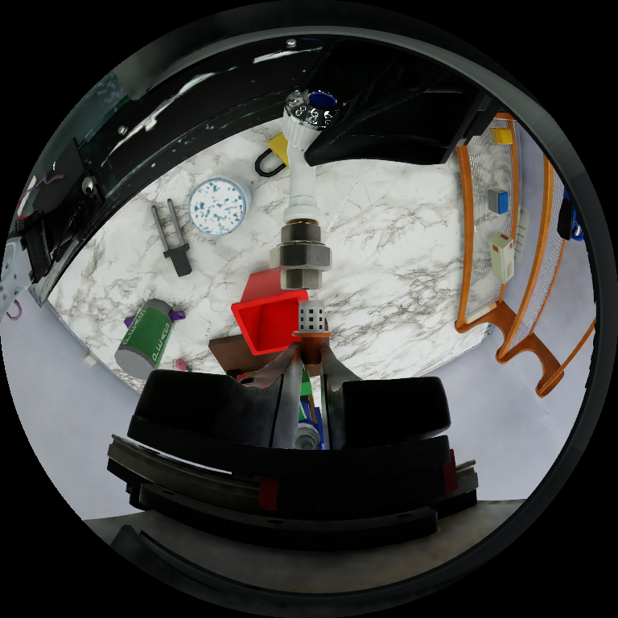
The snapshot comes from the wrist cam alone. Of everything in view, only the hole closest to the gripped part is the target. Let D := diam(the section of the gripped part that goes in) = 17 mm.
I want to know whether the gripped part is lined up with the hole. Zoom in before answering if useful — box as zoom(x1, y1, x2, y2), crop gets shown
zoom(240, 260, 370, 390)
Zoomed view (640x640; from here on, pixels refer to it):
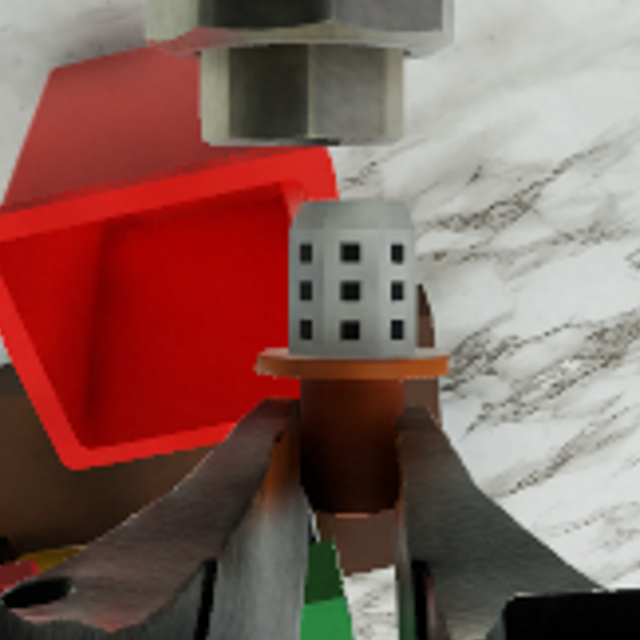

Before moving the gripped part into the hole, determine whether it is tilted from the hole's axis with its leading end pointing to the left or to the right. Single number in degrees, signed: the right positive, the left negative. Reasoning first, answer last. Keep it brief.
Leading end at (353, 202)
30 mm back along its center line: (353, 422)
If it were straight, that would be at (354, 416)
The difference has a component of 2.3 px to the left
At about 7.22 px/mm, that's 2.3 / 7.22 = 0.3 mm
Its back end leans asin(0.3 / 30) = 1° that way, so its leading end points to the right
So: 1

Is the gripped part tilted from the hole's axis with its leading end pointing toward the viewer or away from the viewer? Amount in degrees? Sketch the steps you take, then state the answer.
Leading end at (353, 202)
30 mm back along its center line: (353, 422)
If it were straight, that would be at (354, 416)
The difference has a component of 6.5 px toward the viewer
At about 1.84 px/mm, that's 6.5 / 1.84 = 3.5 mm
Its back end leans asin(3.5 / 30) = 7° that way, so its leading end points away from the viewer
So: Away, 7 deg

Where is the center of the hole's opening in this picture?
(303, 145)

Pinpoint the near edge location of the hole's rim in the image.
(301, 145)

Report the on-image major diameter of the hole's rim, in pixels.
140 px

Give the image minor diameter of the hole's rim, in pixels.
1 px

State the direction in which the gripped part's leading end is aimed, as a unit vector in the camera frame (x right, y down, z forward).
[0.00, -1.00, 0.03]

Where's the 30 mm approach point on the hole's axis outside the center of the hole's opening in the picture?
(305, 362)

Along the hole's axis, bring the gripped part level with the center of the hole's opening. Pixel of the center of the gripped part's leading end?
(353, 144)
